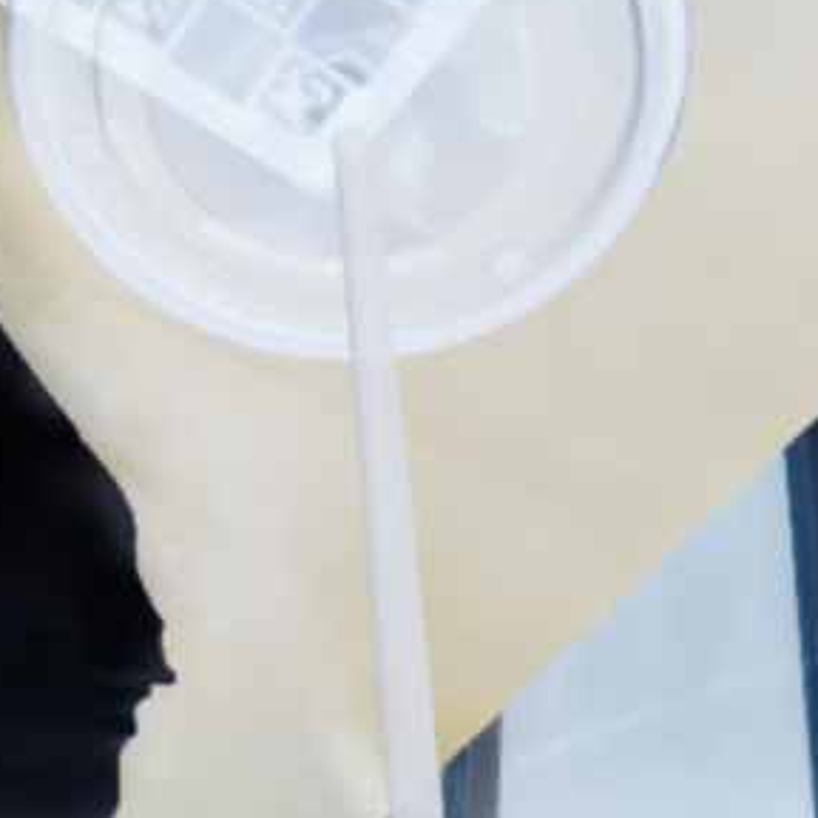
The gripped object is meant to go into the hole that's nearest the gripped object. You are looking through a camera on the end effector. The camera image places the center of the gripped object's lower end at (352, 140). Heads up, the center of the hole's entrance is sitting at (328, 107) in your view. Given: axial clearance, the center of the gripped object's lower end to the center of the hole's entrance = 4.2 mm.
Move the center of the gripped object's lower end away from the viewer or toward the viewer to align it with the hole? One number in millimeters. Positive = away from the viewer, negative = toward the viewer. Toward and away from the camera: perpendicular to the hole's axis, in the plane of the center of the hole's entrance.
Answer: -2.3
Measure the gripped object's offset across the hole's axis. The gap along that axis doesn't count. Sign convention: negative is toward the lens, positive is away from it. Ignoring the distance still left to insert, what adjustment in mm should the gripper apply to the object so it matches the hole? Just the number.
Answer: -2.3
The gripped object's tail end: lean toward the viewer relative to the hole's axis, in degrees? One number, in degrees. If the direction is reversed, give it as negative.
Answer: 0
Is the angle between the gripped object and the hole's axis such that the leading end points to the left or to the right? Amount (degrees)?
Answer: Left, 7°
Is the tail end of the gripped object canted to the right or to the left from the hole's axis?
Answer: Right
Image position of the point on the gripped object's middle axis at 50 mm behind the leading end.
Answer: (374, 373)
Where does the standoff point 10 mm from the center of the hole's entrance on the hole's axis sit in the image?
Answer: (323, 148)
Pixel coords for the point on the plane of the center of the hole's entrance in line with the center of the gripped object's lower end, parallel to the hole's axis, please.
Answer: (354, 123)
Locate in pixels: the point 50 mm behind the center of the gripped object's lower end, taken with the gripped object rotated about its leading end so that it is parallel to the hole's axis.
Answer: (326, 373)
